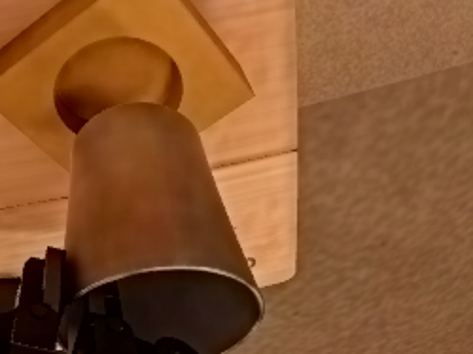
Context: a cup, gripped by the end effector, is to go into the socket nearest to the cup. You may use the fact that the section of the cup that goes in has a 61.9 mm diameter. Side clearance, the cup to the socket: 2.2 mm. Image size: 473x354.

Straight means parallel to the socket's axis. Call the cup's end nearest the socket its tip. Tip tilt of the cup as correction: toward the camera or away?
As correction, the tip should be tilted 2.2° away from the camera.

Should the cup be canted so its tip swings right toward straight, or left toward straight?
Left

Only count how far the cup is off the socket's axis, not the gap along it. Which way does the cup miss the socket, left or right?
right

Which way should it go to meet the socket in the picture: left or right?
Left

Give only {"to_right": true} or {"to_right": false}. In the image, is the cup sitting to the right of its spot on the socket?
{"to_right": true}

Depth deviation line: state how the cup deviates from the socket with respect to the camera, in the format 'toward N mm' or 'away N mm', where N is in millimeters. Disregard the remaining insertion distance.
away 8.2 mm

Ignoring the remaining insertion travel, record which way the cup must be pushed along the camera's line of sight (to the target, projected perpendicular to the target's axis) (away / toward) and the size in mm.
Toward, 8.2 mm

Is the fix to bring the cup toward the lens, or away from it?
Toward the lens, 8.2 mm.
